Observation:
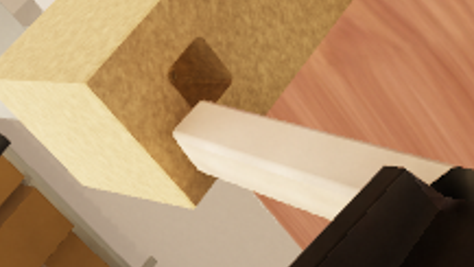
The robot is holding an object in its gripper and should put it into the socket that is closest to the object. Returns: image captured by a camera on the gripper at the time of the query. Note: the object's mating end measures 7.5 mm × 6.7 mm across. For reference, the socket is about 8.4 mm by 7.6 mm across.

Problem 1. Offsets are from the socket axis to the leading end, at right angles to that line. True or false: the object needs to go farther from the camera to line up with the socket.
True
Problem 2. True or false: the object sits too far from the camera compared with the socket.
False
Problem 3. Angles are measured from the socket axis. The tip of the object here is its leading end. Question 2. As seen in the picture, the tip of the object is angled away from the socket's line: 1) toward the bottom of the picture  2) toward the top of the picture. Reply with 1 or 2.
2
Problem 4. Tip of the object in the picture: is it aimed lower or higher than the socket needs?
higher
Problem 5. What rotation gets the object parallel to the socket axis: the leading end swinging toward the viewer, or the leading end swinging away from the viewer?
toward
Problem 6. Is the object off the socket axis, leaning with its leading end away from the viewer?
yes
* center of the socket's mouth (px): (200, 76)
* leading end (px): (199, 134)
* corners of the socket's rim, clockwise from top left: (199, 33), (235, 78), (202, 120), (164, 74)
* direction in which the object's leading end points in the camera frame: [-0.62, -0.15, 0.77]
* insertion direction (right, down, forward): [-0.66, -0.03, 0.75]
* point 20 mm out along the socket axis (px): (304, 80)
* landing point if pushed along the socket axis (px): (190, 133)
